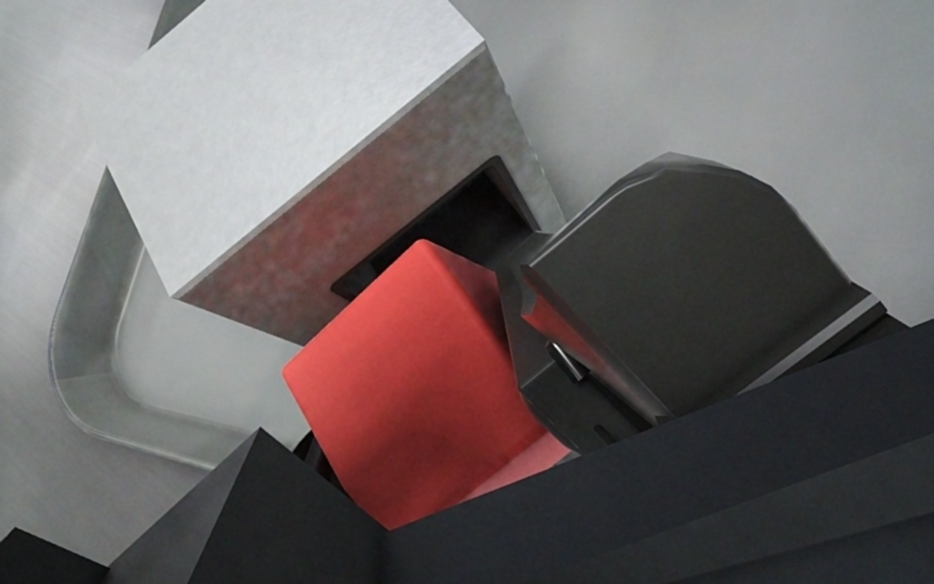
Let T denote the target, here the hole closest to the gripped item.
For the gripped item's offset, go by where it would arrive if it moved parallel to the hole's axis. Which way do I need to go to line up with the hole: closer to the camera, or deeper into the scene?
Deeper into the scene.
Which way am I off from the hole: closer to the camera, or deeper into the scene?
Closer to the camera.
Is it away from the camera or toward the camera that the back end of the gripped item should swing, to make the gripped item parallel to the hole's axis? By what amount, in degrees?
1 degree toward
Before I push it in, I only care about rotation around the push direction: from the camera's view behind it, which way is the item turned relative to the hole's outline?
Counterclockwise
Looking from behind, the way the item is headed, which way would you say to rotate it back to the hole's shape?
Clockwise.
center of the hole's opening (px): [449, 258]
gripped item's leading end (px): [401, 317]
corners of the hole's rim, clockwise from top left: [338, 285], [492, 162], [536, 236], [415, 331]
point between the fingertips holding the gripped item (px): [451, 373]
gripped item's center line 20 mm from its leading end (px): [456, 400]
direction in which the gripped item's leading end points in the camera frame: [-0.54, -0.74, 0.39]
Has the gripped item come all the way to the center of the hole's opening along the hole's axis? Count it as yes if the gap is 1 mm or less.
no
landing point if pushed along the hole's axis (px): [379, 284]
